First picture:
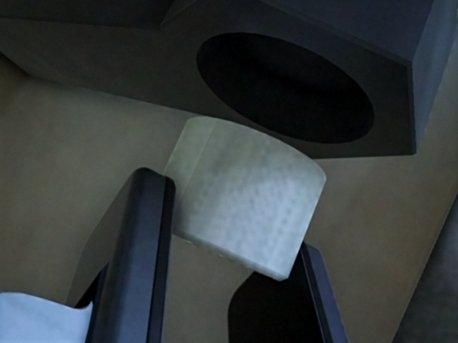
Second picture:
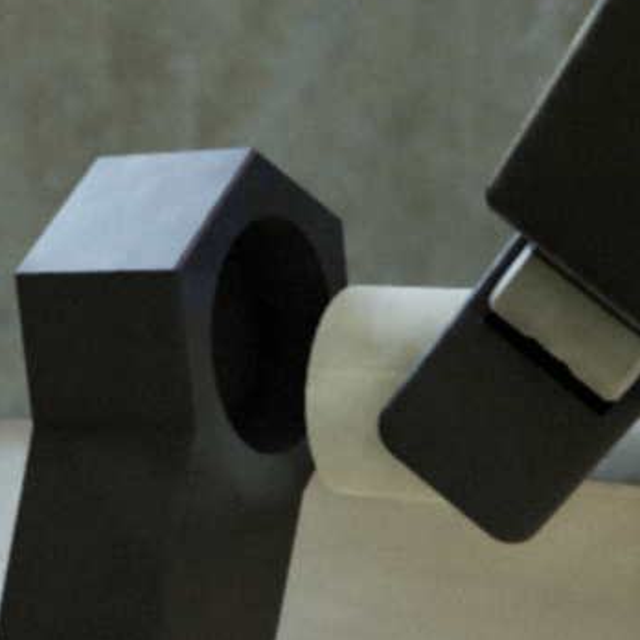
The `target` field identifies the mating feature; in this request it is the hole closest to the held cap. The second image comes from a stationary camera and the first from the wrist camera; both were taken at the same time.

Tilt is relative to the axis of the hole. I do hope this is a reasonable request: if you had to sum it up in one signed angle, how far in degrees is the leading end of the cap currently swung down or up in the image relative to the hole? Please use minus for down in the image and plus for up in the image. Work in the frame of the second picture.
+3°
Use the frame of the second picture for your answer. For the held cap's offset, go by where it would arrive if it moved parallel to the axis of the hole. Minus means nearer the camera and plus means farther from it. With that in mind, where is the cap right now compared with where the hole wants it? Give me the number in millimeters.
+6 mm
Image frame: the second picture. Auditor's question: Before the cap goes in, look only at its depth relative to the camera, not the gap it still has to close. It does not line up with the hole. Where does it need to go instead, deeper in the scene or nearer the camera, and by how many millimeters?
Nearer the camera, 6 mm
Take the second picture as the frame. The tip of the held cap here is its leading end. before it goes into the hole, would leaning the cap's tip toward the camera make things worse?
yes
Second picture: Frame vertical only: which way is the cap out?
Toward the bottom
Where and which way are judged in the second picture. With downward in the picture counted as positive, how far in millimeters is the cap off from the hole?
+7 mm
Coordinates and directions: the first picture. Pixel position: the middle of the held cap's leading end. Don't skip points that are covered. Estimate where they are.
(254,153)
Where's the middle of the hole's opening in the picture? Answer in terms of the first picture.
(281,95)
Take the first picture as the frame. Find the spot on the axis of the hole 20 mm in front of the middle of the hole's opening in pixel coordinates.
(230,208)
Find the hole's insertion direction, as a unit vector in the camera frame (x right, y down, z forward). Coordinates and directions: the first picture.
[0.40, -0.88, 0.26]
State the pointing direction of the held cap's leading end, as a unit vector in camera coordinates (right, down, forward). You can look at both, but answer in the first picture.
[0.39, -0.90, 0.19]
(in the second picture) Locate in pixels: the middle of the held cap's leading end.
(351,389)
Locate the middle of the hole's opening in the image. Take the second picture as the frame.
(274,335)
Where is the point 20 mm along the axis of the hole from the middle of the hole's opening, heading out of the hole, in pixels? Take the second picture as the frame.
(421,335)
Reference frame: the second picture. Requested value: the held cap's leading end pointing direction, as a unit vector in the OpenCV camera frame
[-0.84, -0.06, 0.54]
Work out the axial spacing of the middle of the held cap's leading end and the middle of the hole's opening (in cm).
0.7 cm
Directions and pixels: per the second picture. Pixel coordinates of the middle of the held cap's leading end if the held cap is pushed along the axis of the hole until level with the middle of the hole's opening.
(298,388)
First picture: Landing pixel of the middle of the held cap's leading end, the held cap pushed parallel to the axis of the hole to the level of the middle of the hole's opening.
(271,117)
